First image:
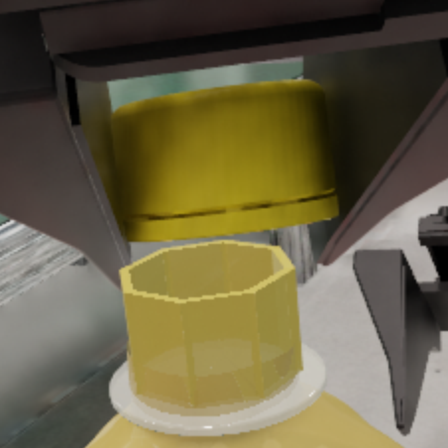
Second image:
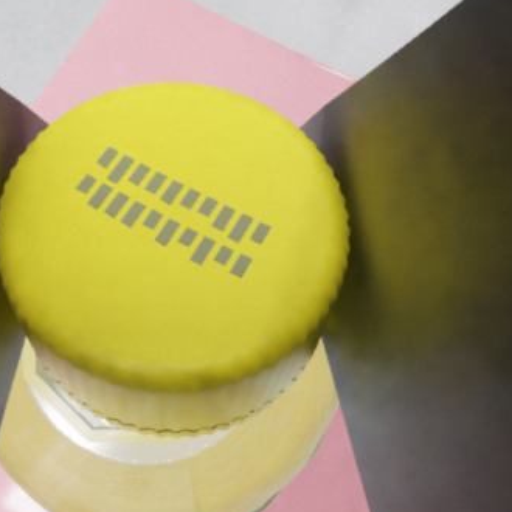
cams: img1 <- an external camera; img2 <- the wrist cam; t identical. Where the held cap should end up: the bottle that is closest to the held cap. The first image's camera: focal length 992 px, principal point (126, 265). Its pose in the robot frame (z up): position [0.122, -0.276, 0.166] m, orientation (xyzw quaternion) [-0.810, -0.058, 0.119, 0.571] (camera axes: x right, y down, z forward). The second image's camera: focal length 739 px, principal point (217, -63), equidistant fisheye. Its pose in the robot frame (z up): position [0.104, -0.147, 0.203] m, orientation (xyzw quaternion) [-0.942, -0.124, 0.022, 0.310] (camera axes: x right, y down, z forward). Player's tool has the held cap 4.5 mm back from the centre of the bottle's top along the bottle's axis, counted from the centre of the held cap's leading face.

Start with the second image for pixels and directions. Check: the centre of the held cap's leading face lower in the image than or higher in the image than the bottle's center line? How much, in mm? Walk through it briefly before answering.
Leading end at (174, 297), bottle at (131, 336)
Gap along the axis ≈ 4.5 mm
Pushed straight on, it lands at (175, 303)
Its miss has a component of 35.1 px toward the top of the picture
Scale that way ≈ 8.5 px/mm
Offset = 35.1 / 8.5 = 4.1 mm
Answer: Higher, 4.1 mm
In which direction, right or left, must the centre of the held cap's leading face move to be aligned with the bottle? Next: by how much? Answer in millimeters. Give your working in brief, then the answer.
Leading end at (174, 297), bottle at (131, 336)
Gap along the axis ≈ 4.5 mm
Pushed straight on, it lands at (175, 303)
Its miss has a component of 42.3 px right
Scale that way ≈ 8.94 px/mm
Offset = 42.3 / 8.94 = 4.7 mm
Answer: Left, 4.7 mm
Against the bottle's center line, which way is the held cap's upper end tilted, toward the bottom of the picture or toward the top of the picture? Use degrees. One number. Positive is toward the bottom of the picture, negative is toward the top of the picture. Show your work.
Leading end at (174, 297)
10 mm back along its center line: (173, 259)
If it were straight, that would be at (172, 282)
The difference has a component of 23.5 px toward the top of the picture
At about 10.02 px/mm, that's 23.5 / 10.02 = 2.3 mm
Its upper end leans asin(2.3 / 10) = 13° that way, so its leading end points toward the bottom of the picture
Answer: -13
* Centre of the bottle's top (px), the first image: (204, 268)
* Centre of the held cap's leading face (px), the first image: (230, 227)
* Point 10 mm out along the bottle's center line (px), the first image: (197, 203)
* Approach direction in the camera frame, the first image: [0.13, 0.94, 0.32]
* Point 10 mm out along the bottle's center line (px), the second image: (124, 327)
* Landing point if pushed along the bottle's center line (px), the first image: (233, 256)
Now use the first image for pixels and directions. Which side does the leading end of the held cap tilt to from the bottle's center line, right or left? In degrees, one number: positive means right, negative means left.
1
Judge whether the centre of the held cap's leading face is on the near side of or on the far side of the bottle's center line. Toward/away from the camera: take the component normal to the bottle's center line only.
Far side
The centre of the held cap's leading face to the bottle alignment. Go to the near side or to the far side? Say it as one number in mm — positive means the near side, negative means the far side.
4.5
